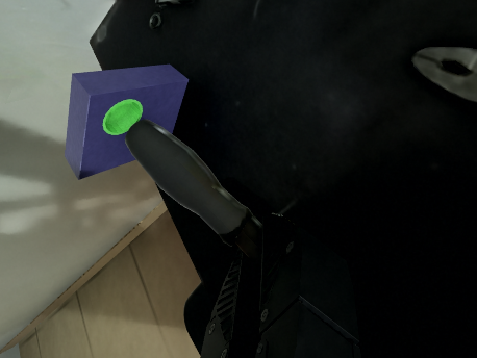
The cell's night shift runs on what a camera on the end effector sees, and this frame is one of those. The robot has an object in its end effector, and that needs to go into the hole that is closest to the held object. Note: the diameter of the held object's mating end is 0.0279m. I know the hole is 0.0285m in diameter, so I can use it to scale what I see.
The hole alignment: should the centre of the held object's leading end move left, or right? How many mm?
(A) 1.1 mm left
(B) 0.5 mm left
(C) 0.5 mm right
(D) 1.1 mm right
A
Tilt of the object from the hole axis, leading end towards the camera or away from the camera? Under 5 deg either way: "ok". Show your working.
Leading end at (135, 128)
50 mm back along its center line: (178, 172)
If it were straight, that would be at (173, 172)
The difference has a component of 4.2 px away from the camera
At about 0.67 px/mm, that's 4.2 / 0.67 = 6.3 mm
Its rear end leans asin(6.3 / 50) = 7° that way, so its leading end points towards the camera
Final answer: Towards
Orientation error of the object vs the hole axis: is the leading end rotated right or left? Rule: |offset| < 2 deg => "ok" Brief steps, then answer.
Leading end at (135, 128)
50 mm back along its center line: (178, 172)
If it were straight, that would be at (173, 172)
The difference has a component of 4.1 px right
At about 1.51 px/mm, that's 4.1 / 1.51 = 2.7 mm
Its rear end leans asin(2.7 / 50) = 3° that way, so its leading end points left
Final answer: Left
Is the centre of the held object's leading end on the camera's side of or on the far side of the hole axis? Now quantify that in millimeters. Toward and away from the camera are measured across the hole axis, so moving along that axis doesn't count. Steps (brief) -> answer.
Leading end at (135, 128), hole at (123, 117)
Gap along the axis ≈ 6.9 mm
Pushed straight in, it lands at (130, 123)
Its miss has a component of 8.8 px away from the camera
Scale that way ≈ 0.84 px/mm
Offset = 8.8 / 0.84 = 10.5 mm
Final answer: 10.5 mm to the far side
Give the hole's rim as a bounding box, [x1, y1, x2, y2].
[105, 101, 140, 132]
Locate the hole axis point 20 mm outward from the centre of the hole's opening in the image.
(137, 133)
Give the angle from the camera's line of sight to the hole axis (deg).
49
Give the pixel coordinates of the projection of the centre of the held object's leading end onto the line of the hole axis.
(128, 122)
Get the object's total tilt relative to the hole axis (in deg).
8
